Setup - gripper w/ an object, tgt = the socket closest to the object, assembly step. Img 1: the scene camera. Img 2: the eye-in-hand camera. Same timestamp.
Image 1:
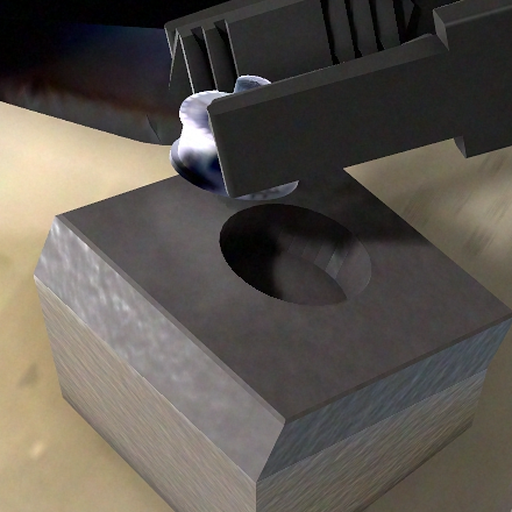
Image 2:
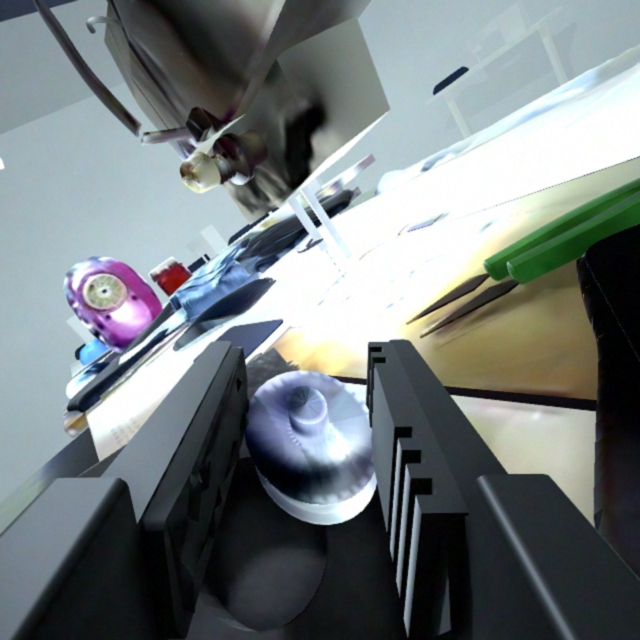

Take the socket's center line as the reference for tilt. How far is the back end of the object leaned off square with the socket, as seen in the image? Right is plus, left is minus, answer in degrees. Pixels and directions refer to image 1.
-5°
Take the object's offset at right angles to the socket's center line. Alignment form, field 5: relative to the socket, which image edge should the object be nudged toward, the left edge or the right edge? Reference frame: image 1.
Right edge
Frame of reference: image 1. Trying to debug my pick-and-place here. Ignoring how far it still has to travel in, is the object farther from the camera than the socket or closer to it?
Farther
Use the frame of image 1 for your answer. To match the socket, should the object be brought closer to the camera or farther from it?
Closer
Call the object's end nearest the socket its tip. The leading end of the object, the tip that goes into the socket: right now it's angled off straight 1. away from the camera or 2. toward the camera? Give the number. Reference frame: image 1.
2
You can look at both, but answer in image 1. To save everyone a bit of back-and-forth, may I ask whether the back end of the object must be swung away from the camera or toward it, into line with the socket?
Toward
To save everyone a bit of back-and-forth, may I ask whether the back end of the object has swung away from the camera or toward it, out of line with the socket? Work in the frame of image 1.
Away
